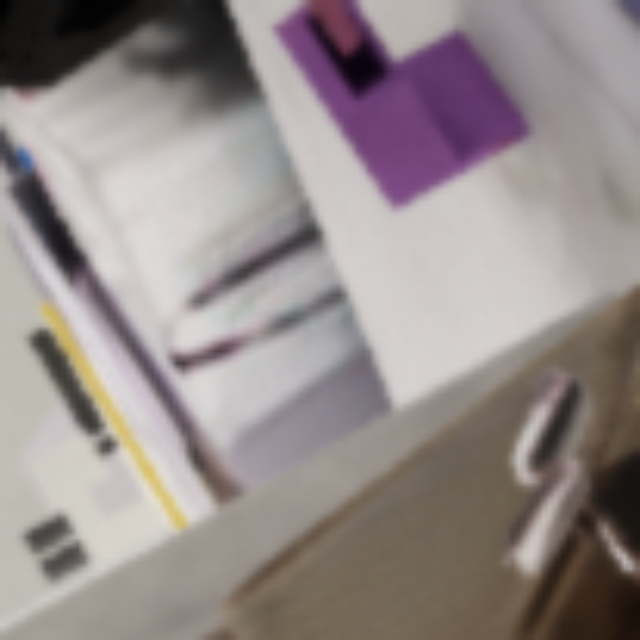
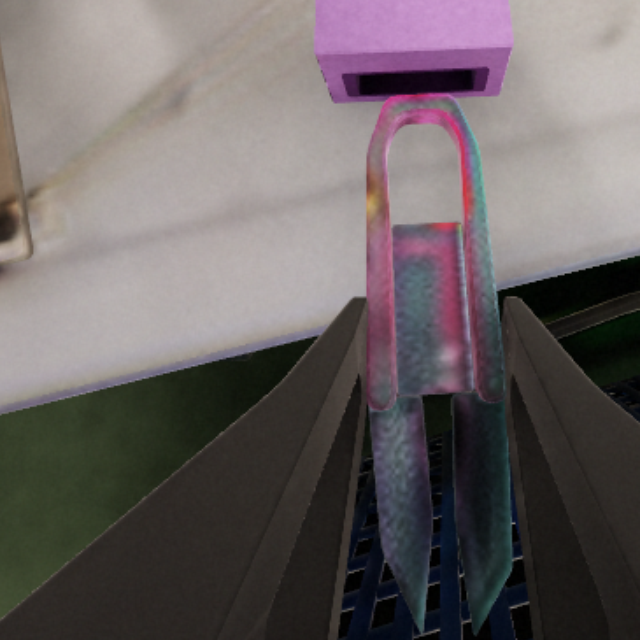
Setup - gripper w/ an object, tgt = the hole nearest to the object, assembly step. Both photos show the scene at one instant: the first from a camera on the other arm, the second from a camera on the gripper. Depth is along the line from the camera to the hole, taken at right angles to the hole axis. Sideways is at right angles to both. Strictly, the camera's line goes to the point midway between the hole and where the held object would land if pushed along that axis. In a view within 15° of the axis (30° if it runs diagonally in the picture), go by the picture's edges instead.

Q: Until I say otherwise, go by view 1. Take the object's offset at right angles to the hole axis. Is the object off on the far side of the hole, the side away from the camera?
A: Yes
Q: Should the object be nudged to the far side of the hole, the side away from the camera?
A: No
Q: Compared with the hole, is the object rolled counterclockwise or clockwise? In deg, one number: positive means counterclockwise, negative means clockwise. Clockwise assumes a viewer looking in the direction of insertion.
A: -2
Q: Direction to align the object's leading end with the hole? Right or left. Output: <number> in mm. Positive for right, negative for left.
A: -1.6
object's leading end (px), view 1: (343, 31)
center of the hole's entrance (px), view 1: (346, 46)
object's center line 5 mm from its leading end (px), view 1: (335, 19)
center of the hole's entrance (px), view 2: (416, 82)
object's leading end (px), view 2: (419, 100)
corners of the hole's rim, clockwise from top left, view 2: (354, 75), (476, 69), (473, 89), (359, 95)
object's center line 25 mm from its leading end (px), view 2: (425, 199)
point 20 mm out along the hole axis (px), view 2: (420, 160)
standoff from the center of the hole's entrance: 3.8 mm
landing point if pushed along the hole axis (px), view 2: (419, 86)
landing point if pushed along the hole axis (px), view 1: (349, 41)
